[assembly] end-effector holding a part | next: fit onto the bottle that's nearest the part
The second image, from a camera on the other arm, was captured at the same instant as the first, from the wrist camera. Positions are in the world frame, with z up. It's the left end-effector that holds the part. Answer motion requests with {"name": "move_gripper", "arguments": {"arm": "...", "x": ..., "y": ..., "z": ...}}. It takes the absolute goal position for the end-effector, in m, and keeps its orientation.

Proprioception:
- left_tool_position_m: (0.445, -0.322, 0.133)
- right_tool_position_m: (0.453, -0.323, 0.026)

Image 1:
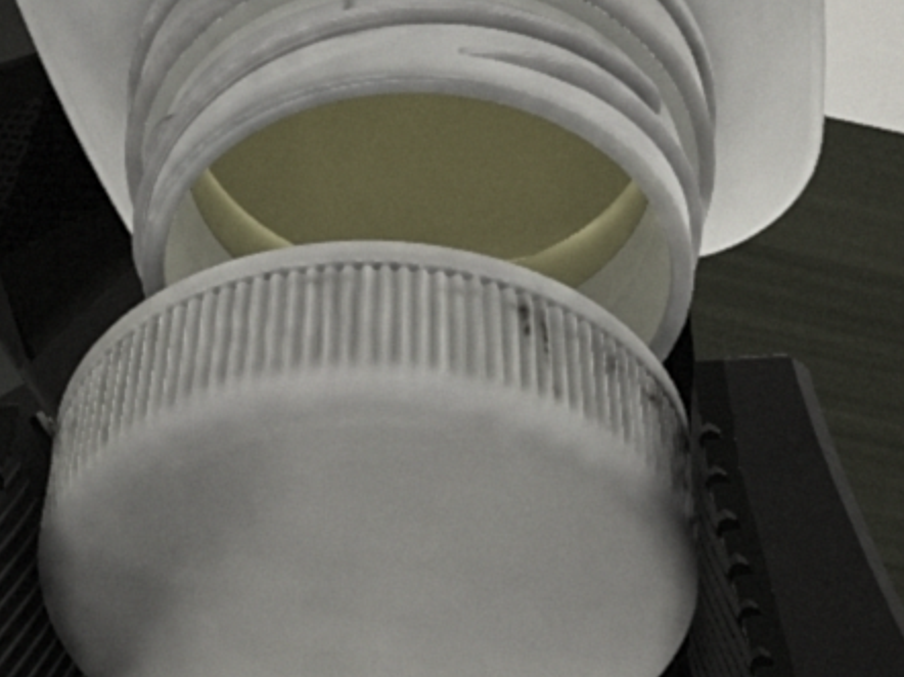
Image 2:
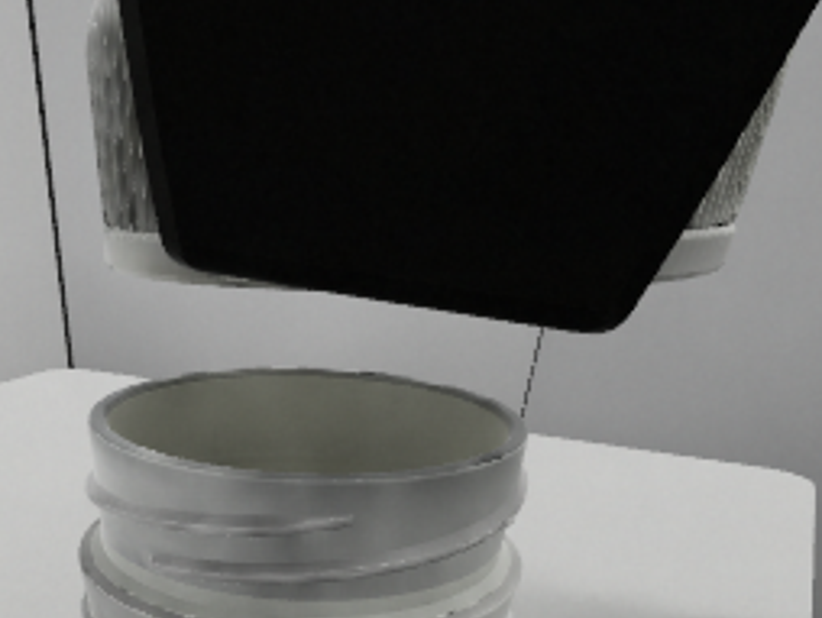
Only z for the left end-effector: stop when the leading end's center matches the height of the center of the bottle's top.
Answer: {"name": "move_gripper", "arguments": {"arm": "left", "x": 0.445, "y": -0.322, "z": 0.123}}
